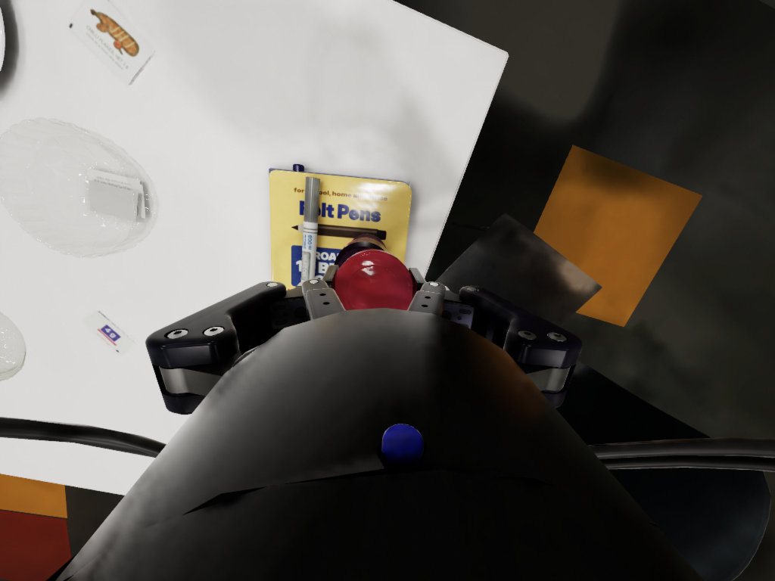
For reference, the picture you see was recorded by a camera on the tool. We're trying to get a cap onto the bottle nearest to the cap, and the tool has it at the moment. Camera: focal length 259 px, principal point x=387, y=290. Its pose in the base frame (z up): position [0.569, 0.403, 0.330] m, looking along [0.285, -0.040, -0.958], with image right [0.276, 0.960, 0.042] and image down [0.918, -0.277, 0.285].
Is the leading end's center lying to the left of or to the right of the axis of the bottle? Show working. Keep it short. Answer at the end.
Leading end at x=373, y=286, bottle at x=362, y=274
Gap along the axis ≈ 32.1 mm
Pushed straight on, it lands at x=373, y=275
Its miss has a component of 11.1 px right
Scale that way ≈ 1.26 px/mm
Offset = 11.1 / 1.26 = 8.8 mm
=> Right
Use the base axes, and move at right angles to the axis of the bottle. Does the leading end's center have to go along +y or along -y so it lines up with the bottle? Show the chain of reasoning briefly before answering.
Move right ≈ -8.8 mm, along [0.28, 0.96, 0.00]
Move toward the bottom of the picture ≈ -0.6 mm, along [0.96, -0.28, 0.00]
y: -8.8 × 0.96 + -0.6 × -0.28 = -8.3 mm
=> -y
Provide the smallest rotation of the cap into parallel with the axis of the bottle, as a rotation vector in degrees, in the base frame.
[2, 5, 0]
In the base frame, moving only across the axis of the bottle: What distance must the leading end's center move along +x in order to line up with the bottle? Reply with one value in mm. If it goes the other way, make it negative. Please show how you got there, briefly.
Move right ≈ -8.8 mm, along [0.28, 0.96, 0.00]
Move toward the bottom of the picture ≈ -0.6 mm, along [0.96, -0.28, 0.00]
x: -8.8 × 0.28 + -0.6 × 0.96 = -3.0 mm
=> -3.0
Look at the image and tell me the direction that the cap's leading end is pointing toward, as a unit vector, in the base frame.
[0.08, -0.04, -1.00]
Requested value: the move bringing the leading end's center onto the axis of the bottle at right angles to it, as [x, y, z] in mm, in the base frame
[-3.0, -8.3, 0.0]
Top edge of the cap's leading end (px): x=372, y=249
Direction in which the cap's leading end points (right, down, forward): [-0.06, -0.20, 0.98]
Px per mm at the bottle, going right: 1.3
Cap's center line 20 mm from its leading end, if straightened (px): x=373, y=295
